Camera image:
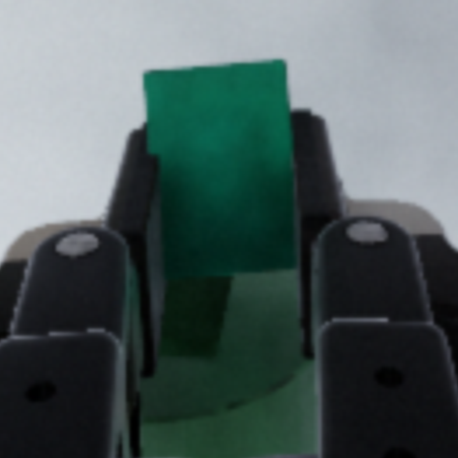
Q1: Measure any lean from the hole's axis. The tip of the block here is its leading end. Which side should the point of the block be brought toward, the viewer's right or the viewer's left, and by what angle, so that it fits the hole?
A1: The viewer's left, 4°
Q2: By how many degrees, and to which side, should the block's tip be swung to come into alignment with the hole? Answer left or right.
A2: 4 degrees, left
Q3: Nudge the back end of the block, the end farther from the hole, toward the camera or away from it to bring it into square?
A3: Toward the camera
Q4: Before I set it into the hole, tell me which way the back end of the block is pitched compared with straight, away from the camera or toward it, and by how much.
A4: Away from the camera by 17°
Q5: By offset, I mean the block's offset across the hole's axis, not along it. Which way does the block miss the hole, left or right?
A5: right
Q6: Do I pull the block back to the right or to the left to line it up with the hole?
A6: left
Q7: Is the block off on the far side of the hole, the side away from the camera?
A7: No
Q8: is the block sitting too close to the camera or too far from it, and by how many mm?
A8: too close to the camera, 5 mm
